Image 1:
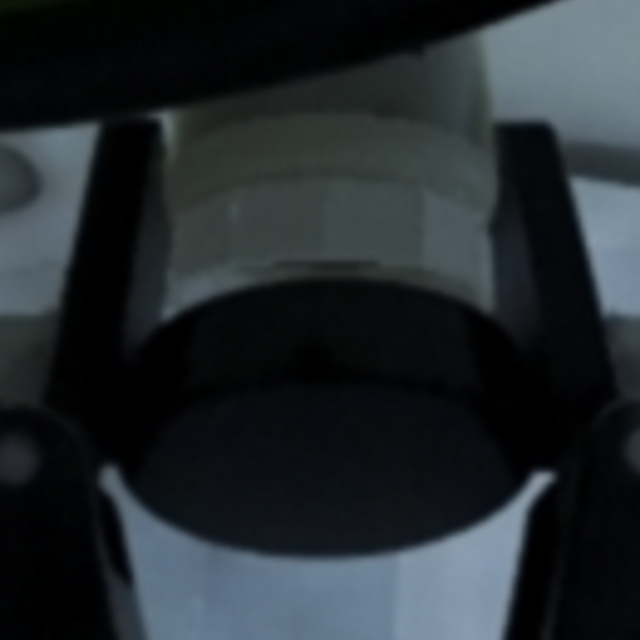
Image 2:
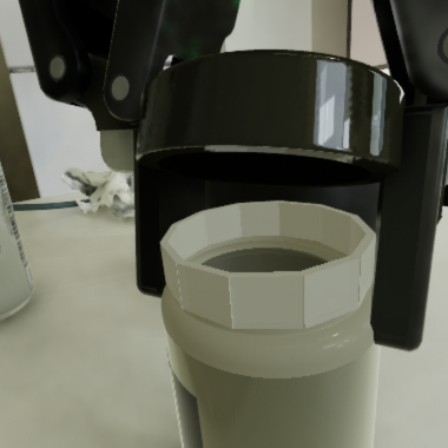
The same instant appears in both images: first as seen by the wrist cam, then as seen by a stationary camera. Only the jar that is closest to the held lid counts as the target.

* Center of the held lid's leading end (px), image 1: (326, 397)
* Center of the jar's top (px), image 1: (329, 311)
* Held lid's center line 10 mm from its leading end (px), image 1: (327, 473)
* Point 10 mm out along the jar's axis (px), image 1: (328, 392)
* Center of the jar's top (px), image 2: (261, 228)
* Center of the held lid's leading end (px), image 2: (258, 173)
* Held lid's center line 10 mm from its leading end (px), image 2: (262, 119)
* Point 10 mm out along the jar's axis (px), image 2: (258, 177)
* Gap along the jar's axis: 1.1 cm
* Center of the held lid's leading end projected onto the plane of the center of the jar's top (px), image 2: (261, 227)
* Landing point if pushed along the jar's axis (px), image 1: (328, 309)

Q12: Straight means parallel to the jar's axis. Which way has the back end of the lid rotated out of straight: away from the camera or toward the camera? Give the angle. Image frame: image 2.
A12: Away from the camera, 19.2°

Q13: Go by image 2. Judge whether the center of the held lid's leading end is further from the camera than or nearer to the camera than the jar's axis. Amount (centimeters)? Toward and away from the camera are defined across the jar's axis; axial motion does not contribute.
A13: 0.1 cm further

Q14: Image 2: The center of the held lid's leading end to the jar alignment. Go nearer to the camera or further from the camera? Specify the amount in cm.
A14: 0.1 cm nearer

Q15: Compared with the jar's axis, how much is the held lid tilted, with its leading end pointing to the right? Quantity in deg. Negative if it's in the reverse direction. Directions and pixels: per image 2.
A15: -7.3

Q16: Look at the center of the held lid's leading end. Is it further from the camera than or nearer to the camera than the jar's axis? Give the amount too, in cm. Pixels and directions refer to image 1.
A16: 0.1 cm nearer
